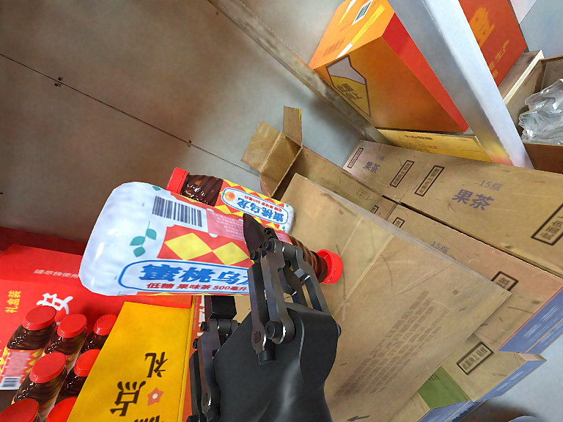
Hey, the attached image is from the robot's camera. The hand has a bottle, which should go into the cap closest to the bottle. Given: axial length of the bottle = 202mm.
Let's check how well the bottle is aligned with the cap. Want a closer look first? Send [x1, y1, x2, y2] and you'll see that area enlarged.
[210, 220, 340, 350]
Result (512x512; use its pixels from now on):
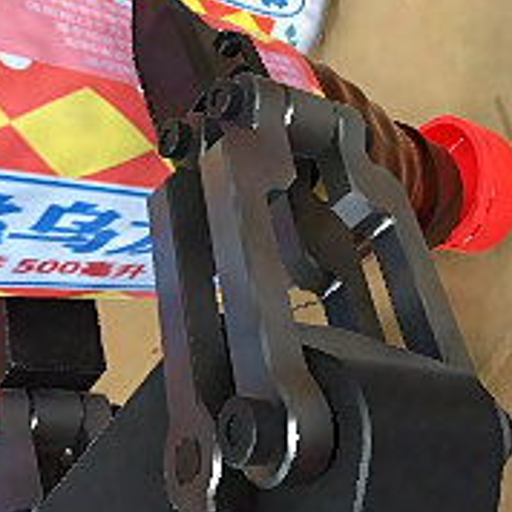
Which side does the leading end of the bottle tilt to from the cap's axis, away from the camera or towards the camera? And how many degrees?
Away, 10°
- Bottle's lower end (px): (417, 193)
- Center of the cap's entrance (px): (437, 179)
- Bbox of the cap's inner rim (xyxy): [400, 123, 479, 237]
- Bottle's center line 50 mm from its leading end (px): (297, 172)
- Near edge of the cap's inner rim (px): (477, 189)
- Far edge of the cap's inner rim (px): (402, 169)
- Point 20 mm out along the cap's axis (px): (388, 164)
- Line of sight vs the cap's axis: 48°
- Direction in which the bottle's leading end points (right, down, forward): [0.74, 0.29, 0.60]
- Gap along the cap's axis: 5.4 mm
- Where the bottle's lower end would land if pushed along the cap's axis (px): (430, 197)
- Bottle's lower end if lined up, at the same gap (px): (424, 175)
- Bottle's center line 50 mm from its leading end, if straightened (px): (282, 156)
